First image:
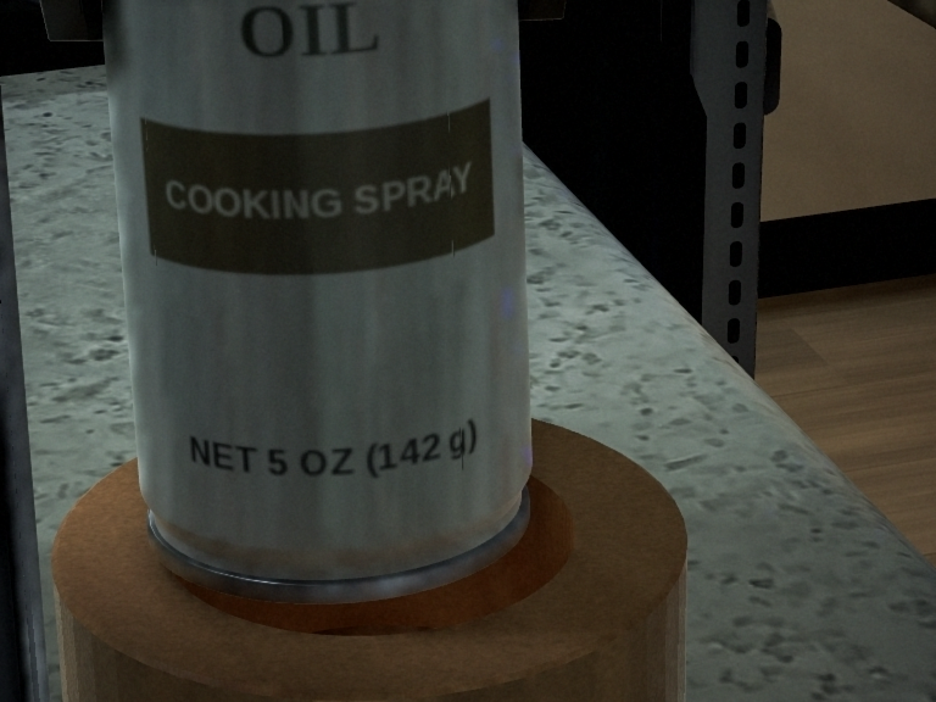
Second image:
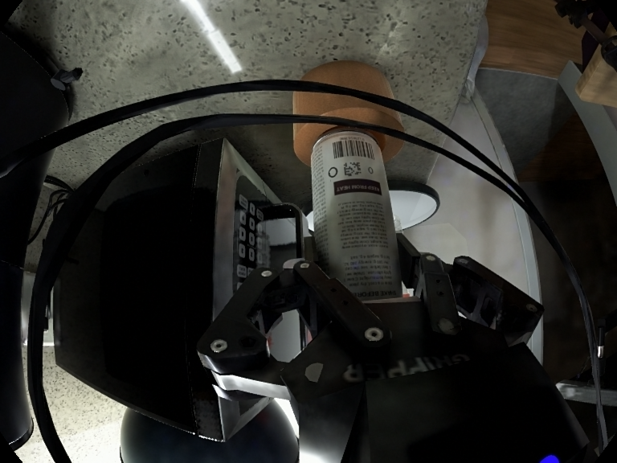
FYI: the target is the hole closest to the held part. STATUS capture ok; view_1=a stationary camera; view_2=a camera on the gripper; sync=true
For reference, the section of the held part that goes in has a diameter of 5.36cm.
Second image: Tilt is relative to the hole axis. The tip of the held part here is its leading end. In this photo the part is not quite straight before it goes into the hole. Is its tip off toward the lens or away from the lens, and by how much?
Away from the lens, 4°
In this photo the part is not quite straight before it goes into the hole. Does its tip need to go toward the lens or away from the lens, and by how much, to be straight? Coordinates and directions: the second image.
Toward the lens, 4°
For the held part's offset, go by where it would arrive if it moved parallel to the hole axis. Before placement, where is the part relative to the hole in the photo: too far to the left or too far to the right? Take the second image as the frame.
It's too far to the left.
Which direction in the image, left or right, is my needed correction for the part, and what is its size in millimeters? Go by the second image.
Right, 4 mm
